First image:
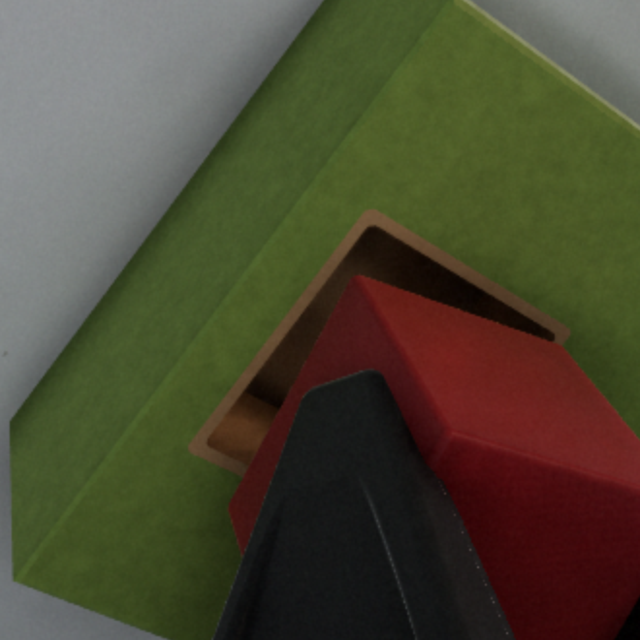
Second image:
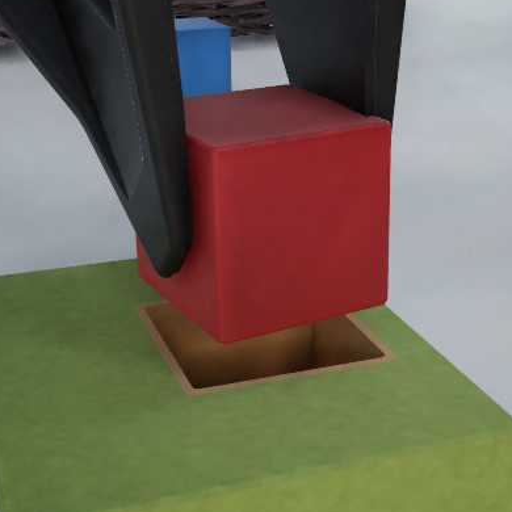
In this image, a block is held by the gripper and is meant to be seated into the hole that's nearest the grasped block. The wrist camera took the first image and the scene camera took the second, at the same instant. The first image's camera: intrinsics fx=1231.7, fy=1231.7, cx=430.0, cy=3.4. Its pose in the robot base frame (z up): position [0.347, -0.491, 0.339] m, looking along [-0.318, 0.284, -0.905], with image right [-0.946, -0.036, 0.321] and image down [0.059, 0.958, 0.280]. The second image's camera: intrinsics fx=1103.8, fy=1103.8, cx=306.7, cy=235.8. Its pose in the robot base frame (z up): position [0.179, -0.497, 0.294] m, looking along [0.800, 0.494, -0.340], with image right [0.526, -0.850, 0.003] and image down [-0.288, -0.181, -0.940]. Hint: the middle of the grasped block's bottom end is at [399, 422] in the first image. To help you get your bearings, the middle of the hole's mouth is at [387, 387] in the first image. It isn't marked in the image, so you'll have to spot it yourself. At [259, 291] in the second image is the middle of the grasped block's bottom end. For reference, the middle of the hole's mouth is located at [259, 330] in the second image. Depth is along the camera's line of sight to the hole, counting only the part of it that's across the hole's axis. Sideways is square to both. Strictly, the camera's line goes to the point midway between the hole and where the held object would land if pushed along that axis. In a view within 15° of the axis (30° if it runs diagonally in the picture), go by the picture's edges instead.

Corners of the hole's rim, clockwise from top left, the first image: [370, 222], [557, 335], [403, 538], [203, 444]
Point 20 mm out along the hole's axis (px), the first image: [445, 499]
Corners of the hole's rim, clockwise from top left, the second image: [143, 307], [311, 282], [387, 356], [194, 389]
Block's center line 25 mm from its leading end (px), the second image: [256, 135]
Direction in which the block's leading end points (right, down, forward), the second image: [0.00, 0.94, 0.34]
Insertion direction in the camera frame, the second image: [0.00, 0.94, 0.34]
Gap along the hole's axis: 6.4 mm
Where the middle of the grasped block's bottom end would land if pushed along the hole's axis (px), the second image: [260, 328]
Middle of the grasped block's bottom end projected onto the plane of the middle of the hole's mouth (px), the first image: [382, 390]
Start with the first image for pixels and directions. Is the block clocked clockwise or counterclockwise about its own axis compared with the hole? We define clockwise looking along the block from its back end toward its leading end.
Counterclockwise
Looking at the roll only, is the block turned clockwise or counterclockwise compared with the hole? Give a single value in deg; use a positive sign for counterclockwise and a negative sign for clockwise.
10
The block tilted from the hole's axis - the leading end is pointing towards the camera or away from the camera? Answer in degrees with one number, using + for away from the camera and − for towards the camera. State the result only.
0
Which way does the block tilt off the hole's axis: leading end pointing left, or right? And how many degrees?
0°
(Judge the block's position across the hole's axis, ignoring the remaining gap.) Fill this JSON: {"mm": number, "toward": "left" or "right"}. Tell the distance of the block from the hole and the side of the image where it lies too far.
{"mm": 0.6, "toward": "left"}
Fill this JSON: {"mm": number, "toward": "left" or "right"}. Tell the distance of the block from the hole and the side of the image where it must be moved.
{"mm": 0.6, "toward": "right"}
